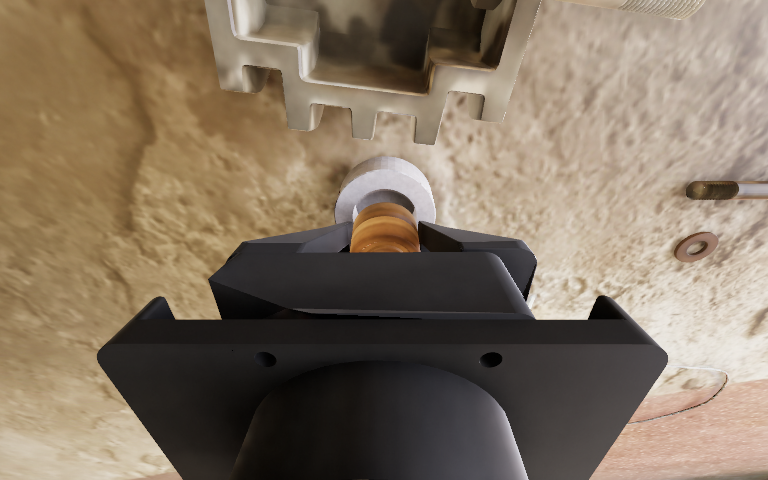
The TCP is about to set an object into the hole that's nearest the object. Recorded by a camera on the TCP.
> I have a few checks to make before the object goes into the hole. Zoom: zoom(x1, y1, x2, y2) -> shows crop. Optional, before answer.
zoom(320, 170, 450, 300)
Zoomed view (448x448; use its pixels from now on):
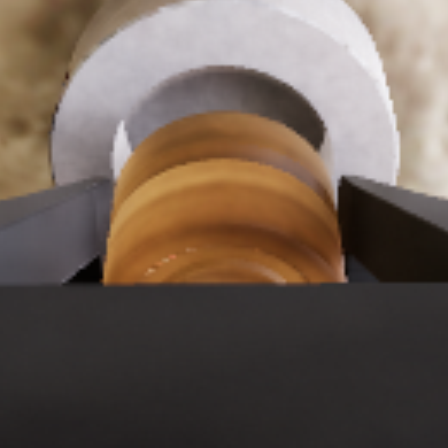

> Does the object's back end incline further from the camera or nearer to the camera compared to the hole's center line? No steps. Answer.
further

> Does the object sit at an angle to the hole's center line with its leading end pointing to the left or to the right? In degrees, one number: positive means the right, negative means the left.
-1

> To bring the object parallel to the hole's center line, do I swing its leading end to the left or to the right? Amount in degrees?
right, 1°

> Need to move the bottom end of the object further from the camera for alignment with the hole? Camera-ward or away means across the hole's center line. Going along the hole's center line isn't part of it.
no

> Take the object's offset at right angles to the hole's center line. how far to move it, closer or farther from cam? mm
closer, 2.0 mm

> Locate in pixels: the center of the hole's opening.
(223, 166)

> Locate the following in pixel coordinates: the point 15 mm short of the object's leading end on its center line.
(224, 262)

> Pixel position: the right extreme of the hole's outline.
(333, 171)

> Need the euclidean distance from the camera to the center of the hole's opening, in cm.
16.1 cm

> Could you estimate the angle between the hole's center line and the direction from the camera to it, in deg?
30°

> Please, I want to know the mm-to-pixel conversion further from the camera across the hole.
5.5

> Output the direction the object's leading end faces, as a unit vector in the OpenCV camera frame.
[0.00, -0.66, 0.76]

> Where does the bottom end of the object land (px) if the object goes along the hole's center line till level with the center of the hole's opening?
(225, 177)

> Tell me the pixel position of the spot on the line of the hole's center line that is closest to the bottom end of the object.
(222, 186)
